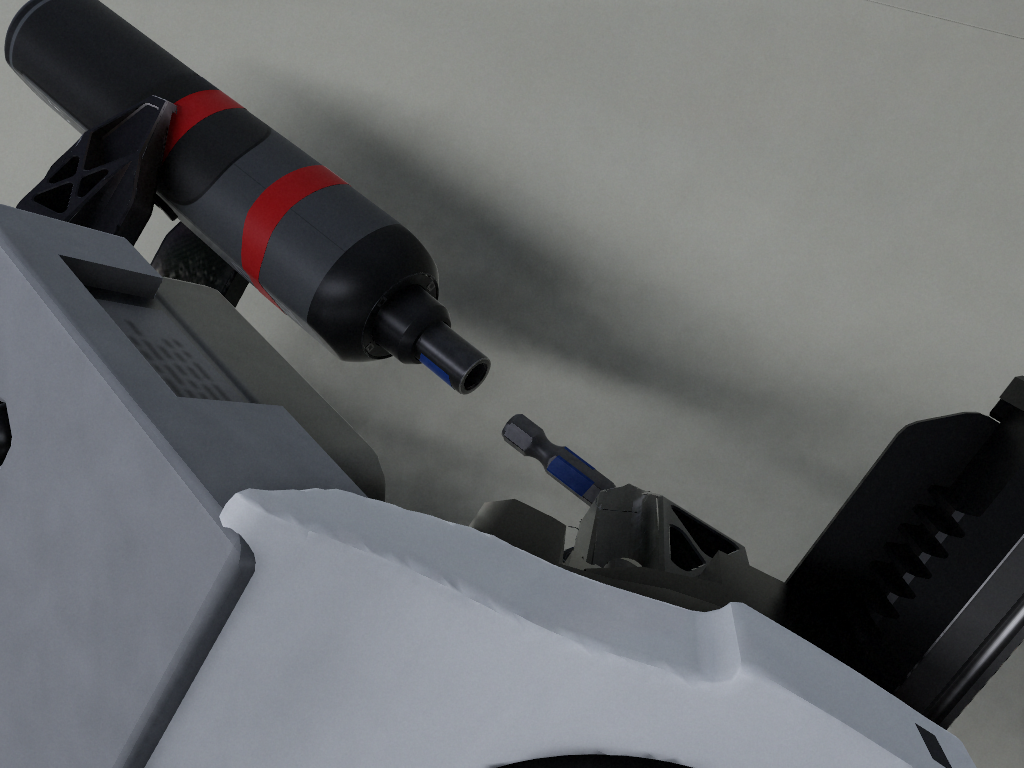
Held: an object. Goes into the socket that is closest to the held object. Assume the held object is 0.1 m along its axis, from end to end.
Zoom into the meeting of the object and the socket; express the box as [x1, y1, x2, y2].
[370, 300, 600, 530]
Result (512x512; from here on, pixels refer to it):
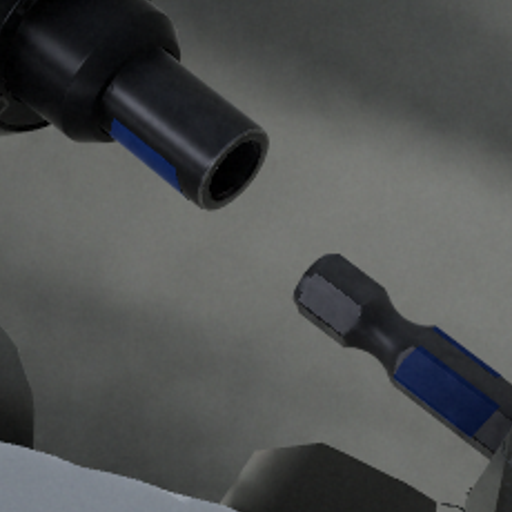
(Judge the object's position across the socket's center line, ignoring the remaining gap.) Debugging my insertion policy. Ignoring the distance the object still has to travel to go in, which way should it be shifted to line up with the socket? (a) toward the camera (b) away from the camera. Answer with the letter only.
b
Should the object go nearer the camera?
No
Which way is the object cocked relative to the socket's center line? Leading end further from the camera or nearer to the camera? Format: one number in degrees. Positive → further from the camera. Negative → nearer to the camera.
-6
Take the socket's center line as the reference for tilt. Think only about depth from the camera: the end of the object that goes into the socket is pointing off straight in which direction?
Toward the camera
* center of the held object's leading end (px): [310, 276]
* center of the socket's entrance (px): [235, 170]
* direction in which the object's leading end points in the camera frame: [-0.77, -0.57, 0.28]
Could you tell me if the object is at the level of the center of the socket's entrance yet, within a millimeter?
no
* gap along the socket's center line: 15 mm
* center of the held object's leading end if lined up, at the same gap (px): [341, 256]
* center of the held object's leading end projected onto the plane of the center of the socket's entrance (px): [203, 189]
